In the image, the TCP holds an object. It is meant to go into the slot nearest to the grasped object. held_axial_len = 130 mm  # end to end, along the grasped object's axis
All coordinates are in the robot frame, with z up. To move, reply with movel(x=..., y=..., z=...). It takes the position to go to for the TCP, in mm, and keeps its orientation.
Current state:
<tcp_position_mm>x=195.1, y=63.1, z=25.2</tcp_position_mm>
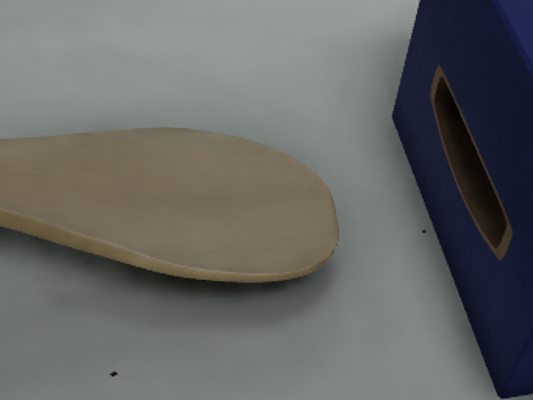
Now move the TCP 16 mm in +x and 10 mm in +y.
movel(x=211.1, y=73.1, z=25.2)
